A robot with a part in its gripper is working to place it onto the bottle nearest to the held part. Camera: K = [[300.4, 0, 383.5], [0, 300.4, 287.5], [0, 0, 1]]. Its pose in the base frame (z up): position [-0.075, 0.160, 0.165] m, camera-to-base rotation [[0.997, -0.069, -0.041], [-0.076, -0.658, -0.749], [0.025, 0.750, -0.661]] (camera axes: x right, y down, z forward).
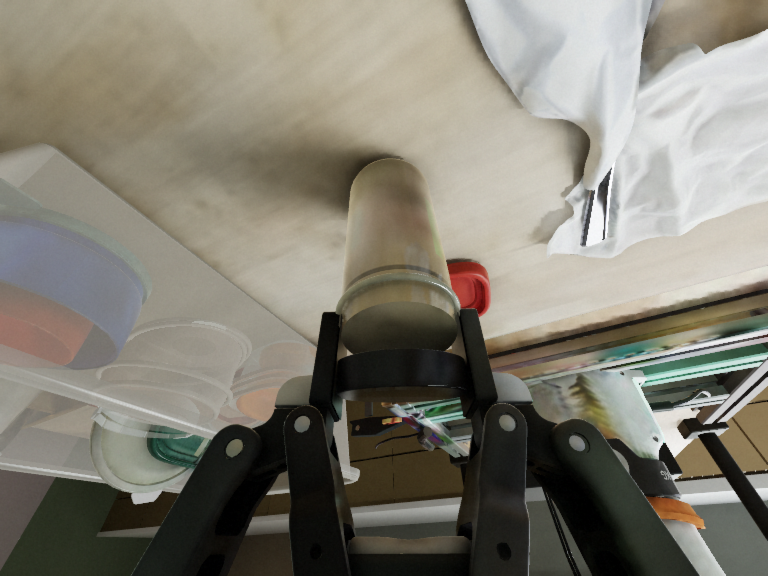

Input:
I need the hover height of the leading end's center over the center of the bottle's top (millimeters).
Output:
7 mm
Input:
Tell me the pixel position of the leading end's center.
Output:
[399, 365]
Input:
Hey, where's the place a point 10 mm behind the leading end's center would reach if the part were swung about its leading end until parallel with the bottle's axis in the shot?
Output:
[401, 389]
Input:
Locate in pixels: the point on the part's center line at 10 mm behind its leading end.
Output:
[400, 391]
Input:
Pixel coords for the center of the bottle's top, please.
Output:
[399, 337]
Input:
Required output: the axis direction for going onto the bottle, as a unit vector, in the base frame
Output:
[0.00, 0.00, -1.00]
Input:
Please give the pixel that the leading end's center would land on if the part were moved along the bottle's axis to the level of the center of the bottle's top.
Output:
[398, 348]
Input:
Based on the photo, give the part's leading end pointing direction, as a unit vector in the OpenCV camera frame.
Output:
[-0.01, -0.90, 0.44]
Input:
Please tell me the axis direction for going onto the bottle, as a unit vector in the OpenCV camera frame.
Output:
[-0.02, -0.75, 0.66]
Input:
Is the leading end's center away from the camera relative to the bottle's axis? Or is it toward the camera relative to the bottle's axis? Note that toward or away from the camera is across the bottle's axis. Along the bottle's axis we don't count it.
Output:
away
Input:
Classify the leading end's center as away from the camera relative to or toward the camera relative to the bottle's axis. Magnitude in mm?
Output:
away, 8 mm
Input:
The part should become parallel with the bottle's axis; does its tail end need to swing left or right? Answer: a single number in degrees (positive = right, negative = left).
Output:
2
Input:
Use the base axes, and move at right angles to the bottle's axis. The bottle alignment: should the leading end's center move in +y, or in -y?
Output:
+y
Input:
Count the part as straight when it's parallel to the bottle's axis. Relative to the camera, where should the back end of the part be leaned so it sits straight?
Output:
Toward the camera
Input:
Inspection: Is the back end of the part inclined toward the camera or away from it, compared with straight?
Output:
The back end is inclined 15° away from the camera.
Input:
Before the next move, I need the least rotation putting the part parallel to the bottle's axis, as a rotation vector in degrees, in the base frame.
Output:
[-15, 2, 0]
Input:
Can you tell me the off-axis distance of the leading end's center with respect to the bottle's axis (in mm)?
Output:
8 mm
